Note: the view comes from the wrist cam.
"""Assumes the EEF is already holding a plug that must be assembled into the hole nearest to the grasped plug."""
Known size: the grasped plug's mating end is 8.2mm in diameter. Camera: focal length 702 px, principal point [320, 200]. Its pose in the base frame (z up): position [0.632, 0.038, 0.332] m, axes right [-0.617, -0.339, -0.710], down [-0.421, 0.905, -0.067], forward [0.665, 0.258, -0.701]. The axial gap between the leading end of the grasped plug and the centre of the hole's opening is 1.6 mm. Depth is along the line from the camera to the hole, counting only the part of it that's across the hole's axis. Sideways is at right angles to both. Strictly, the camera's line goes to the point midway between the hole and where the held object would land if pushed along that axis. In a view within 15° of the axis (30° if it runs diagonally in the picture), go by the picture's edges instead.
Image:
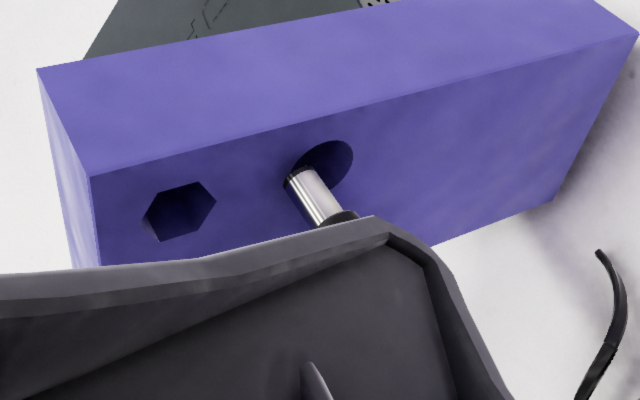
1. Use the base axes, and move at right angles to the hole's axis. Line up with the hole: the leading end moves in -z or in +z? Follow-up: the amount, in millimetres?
-z, 5.7 mm
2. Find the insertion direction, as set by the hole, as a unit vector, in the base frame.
[0.96, -0.28, 0.00]
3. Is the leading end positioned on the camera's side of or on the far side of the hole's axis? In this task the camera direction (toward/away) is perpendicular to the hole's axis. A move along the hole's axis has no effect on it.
Camera's side
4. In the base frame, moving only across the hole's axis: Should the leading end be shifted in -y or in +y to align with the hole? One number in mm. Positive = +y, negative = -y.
-0.7
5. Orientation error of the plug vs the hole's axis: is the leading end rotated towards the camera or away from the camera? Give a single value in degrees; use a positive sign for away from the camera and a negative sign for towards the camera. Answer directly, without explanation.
-10
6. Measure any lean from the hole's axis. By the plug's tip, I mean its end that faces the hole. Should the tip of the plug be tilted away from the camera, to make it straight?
Yes
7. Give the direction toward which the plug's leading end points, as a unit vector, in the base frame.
[0.91, -0.39, 0.13]
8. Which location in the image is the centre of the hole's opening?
[321, 170]
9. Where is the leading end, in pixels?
[297, 176]
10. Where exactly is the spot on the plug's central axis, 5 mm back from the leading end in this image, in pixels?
[314, 201]
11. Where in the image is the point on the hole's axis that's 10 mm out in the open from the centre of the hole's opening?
[354, 212]
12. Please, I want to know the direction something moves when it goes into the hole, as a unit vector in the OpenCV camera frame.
[-0.49, -0.66, 0.56]
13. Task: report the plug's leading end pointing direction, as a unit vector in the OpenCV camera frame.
[-0.52, -0.75, 0.42]
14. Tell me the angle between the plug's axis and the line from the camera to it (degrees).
63°
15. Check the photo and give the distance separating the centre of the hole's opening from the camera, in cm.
11.1 cm
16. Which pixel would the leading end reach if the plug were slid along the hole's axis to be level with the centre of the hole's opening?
[292, 170]
